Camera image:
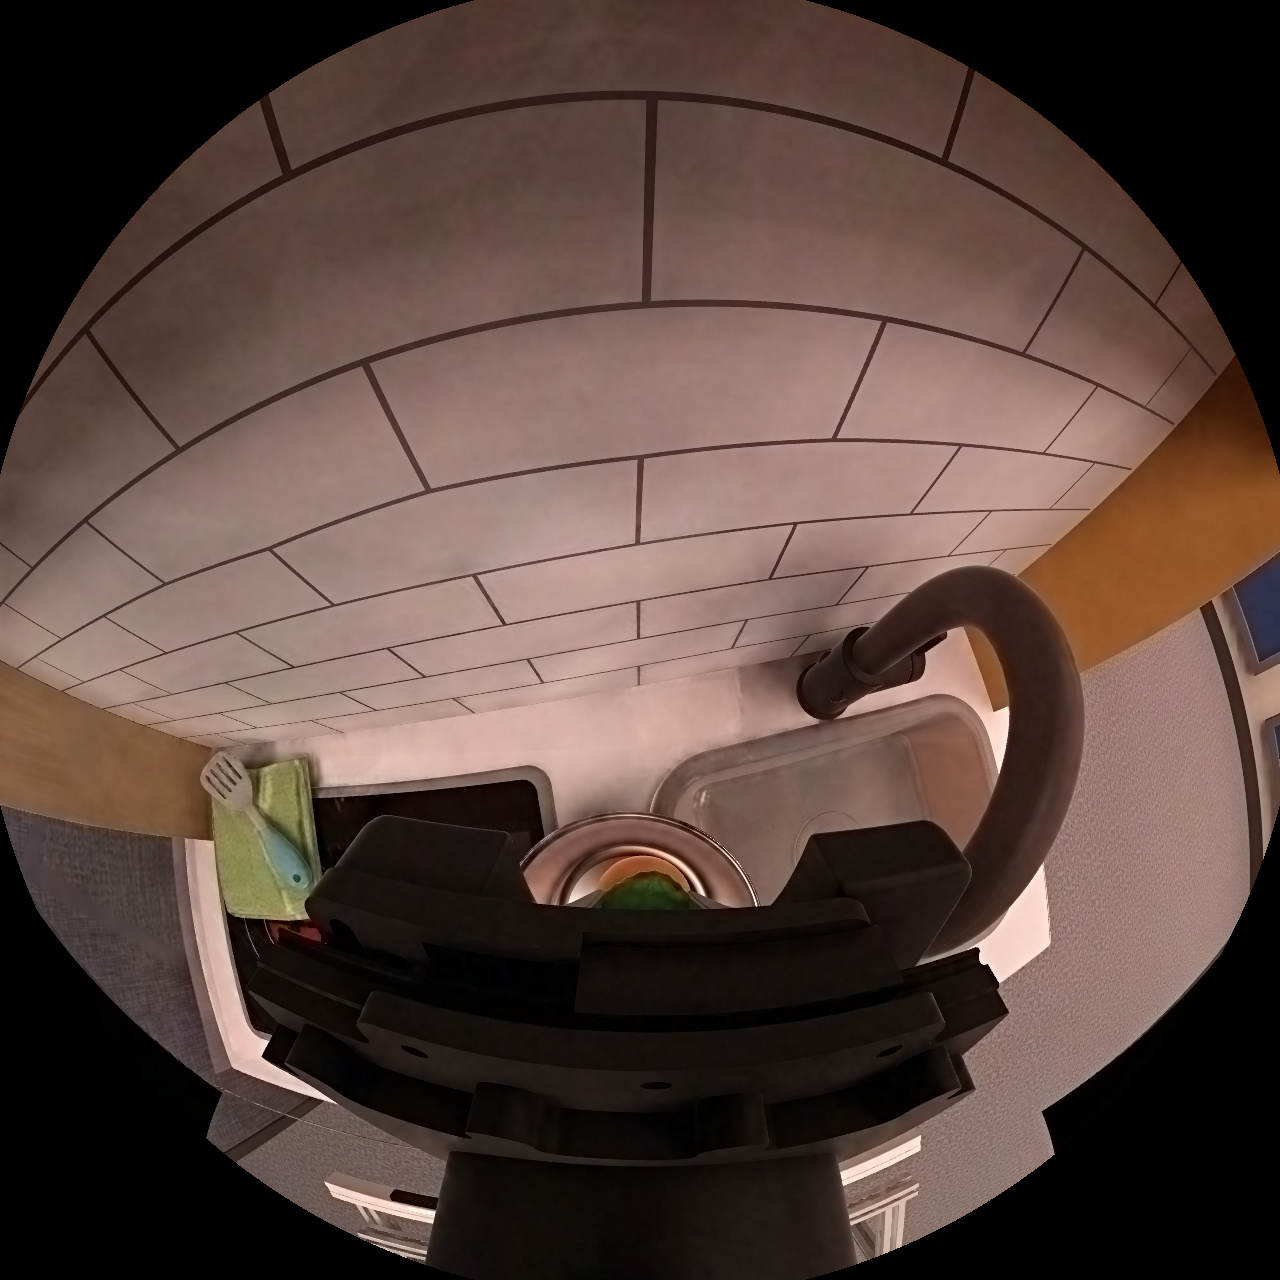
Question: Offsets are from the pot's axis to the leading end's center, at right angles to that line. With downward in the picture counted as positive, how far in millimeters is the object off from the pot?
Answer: -22 mm
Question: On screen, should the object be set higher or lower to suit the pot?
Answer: lower
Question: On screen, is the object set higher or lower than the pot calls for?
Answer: higher
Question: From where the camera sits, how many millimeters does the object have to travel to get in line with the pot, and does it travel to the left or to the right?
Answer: 5 mm, to the left
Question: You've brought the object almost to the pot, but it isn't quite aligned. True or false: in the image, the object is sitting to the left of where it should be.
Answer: False
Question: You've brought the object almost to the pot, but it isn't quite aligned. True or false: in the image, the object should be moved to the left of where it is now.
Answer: True
